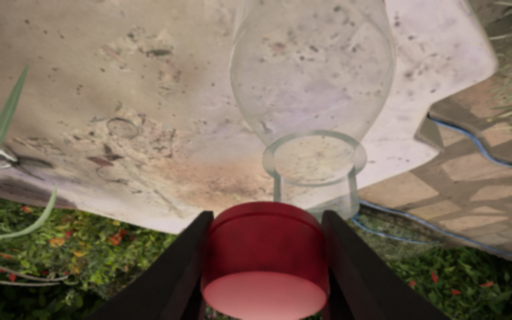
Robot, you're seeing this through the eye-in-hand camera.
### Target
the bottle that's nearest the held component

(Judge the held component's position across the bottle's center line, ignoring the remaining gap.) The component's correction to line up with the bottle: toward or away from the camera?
Away
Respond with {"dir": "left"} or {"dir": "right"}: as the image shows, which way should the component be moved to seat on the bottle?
{"dir": "right"}
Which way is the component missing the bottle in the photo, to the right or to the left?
It's missing it to the left.
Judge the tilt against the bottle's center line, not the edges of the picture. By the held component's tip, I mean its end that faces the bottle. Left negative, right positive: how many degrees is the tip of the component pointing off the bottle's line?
-2°
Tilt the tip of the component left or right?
Right
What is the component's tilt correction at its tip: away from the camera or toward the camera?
The tip needs 14° toward the camera.
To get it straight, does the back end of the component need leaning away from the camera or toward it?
Away from the camera
